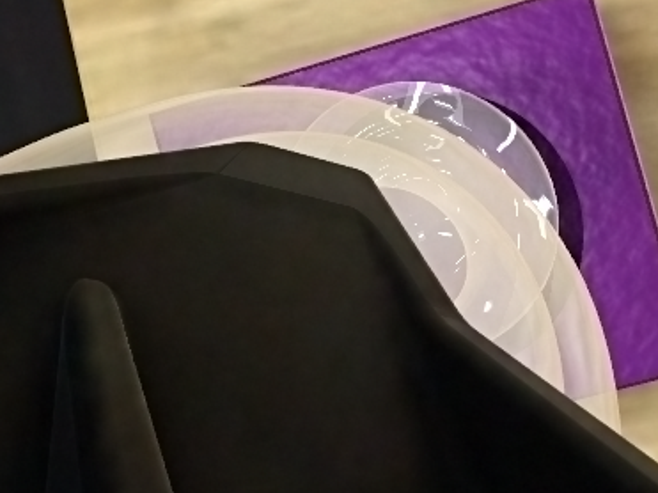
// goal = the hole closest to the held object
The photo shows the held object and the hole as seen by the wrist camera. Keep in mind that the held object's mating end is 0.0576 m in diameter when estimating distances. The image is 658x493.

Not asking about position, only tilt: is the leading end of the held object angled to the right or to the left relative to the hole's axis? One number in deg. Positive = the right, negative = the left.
0
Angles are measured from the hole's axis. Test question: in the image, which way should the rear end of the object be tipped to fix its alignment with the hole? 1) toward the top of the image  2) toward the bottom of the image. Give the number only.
1
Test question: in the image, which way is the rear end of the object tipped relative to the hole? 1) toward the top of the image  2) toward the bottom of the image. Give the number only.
2
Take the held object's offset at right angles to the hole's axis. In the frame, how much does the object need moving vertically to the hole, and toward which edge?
3.8 mm, toward the bottom edge
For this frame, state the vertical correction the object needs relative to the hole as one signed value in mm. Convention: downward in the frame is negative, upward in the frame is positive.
-3.8 mm
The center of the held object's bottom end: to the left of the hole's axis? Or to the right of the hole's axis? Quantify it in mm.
3.1 mm left
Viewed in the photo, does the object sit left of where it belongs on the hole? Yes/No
Yes
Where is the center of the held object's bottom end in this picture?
(419, 219)
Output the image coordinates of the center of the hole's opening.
(442, 233)
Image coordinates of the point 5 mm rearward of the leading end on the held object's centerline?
(414, 226)
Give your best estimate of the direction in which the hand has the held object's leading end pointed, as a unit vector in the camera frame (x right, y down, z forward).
[0.11, -0.23, 0.97]
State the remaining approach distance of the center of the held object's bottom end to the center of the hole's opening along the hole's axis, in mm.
Hard to tell when looking along the axis: probably 0 to 23 mm. A look from the side would settle it.
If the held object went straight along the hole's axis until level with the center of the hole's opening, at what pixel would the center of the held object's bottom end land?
(427, 215)
